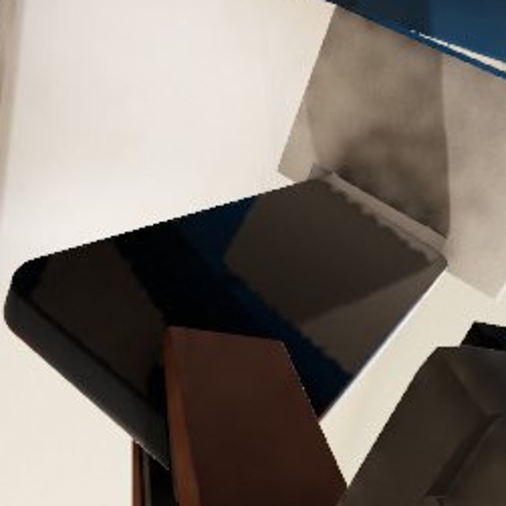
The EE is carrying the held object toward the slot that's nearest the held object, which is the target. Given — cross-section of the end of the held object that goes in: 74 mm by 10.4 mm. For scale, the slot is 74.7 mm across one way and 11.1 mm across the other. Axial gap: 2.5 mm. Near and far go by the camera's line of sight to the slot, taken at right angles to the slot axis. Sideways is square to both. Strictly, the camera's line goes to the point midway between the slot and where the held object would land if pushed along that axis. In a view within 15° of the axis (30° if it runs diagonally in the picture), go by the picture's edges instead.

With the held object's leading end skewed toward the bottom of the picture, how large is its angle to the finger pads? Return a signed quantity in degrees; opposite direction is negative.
-1
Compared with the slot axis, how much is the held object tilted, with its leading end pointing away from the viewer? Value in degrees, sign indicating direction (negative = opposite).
4
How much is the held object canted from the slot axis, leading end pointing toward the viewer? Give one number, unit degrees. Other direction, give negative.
-4
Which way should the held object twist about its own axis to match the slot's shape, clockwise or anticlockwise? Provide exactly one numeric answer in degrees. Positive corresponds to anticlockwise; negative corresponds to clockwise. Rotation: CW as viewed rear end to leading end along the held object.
3
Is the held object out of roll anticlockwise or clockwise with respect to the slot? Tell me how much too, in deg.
Clockwise, 3°
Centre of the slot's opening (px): (372, 207)
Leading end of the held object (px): (379, 224)
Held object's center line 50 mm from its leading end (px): (337, 250)
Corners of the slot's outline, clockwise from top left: (313, 161), (447, 237), (437, 257), (306, 181)
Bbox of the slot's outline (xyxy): [306, 161, 447, 257]
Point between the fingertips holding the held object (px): (208, 381)
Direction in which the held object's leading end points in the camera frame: [0.40, -0.15, 0.90]
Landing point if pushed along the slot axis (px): (381, 223)
